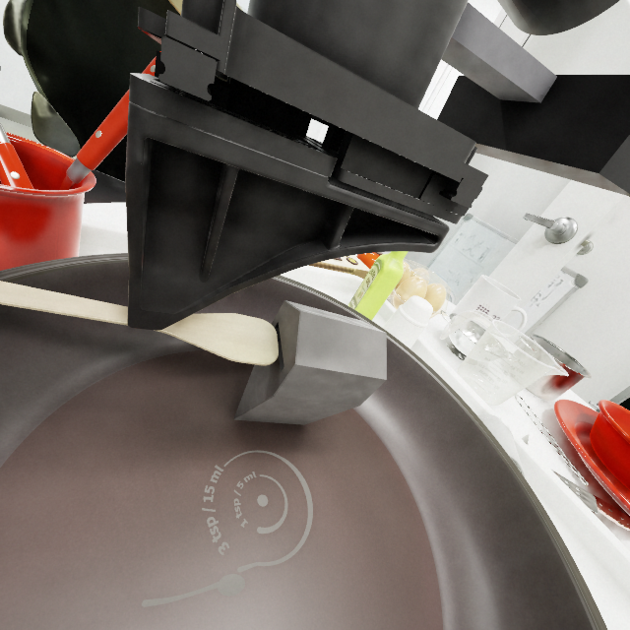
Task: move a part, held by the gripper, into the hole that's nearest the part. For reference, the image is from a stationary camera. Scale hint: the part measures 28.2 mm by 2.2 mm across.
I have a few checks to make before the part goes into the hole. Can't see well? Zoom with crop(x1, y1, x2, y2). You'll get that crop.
crop(20, 210, 330, 520)
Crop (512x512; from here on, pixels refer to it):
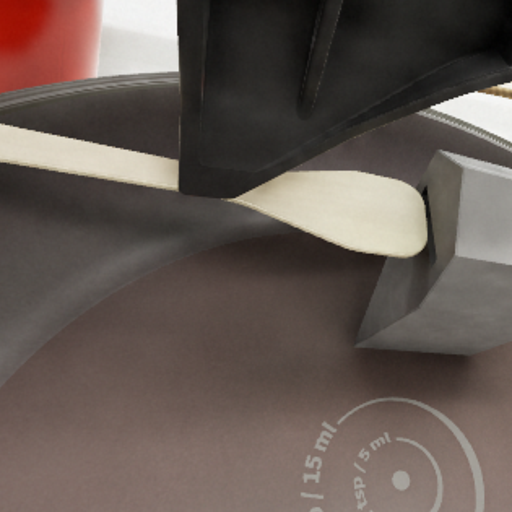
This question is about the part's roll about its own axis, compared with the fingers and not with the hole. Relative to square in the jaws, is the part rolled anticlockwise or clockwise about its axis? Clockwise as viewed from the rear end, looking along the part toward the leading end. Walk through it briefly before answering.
Across its leading end, its midline runs from [423, 196] to [428, 248]
Square in the fingers, that would run from [420, 201] to [430, 244]
So it's rolled about 12° clockwise
Answer: clockwise
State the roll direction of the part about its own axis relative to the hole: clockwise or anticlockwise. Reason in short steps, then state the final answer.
Across its leading end, its midline runs from [423, 196] to [428, 248]
Matched to the hole, that would run from [422, 198] to [429, 247]
So it's rolled about 4° clockwise
Answer: clockwise
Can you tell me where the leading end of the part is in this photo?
[425, 221]
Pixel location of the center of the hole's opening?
[428, 223]
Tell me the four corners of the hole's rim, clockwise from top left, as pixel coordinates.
[426, 184], [436, 259], [430, 268], [421, 193]
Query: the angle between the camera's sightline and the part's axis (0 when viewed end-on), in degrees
69 degrees
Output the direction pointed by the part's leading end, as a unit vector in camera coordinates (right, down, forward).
[0.87, 0.21, 0.44]
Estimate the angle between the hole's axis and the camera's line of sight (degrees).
69 degrees
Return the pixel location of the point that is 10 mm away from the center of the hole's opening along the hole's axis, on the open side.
[397, 217]
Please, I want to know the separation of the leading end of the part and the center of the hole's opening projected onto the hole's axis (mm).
0.9 mm
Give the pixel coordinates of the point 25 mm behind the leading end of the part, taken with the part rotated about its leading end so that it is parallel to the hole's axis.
[344, 205]
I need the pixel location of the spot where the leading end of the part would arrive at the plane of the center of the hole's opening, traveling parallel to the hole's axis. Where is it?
[428, 222]
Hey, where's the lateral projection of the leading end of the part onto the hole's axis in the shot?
[425, 223]
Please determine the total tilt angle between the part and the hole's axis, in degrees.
1 degree
